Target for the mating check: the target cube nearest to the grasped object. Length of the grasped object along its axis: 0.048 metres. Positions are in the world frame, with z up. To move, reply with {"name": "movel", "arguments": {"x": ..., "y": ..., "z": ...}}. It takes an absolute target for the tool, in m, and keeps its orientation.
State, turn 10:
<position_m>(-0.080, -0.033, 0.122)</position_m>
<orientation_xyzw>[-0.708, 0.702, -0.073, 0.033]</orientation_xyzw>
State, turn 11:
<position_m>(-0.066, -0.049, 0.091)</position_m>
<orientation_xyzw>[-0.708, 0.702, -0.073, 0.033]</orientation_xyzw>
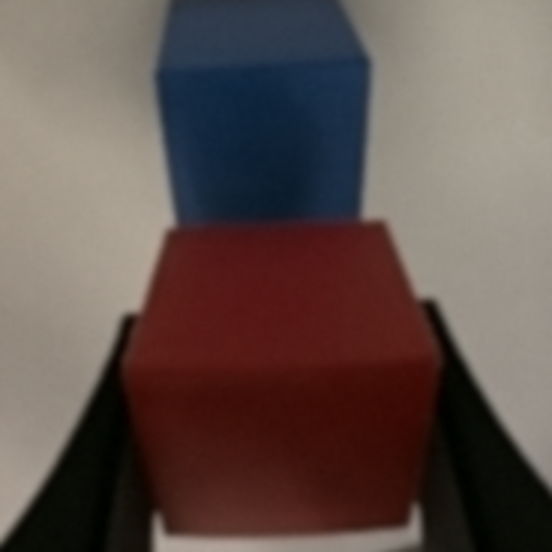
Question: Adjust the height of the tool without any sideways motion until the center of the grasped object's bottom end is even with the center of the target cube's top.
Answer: {"name": "movel", "arguments": {"x": -0.066, "y": -0.049, "z": 0.066}}
